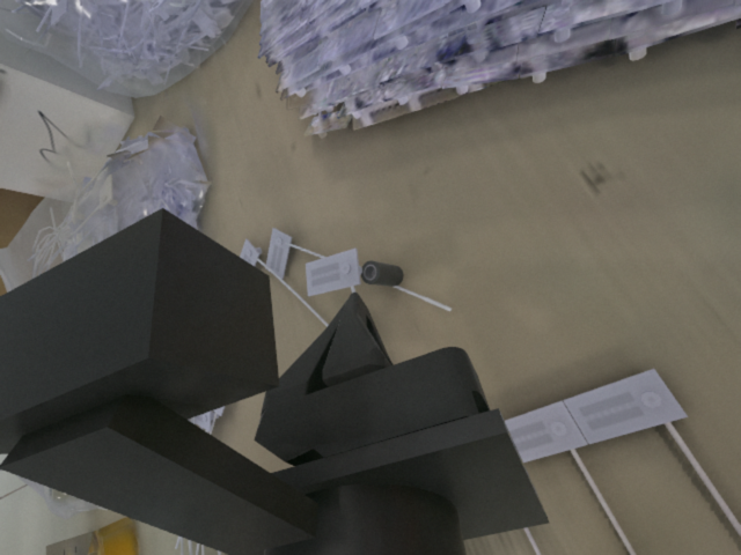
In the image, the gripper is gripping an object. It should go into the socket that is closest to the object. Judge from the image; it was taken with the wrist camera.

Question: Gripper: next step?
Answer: It's lined up and straight, so push it straight in.
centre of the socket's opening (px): [370, 272]
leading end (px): [358, 271]
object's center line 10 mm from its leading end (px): [347, 268]
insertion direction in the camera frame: [0.57, 0.07, 0.82]
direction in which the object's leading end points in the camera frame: [0.57, 0.10, 0.82]
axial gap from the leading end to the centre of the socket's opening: 11 mm
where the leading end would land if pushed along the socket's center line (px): [369, 272]
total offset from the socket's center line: 1 mm
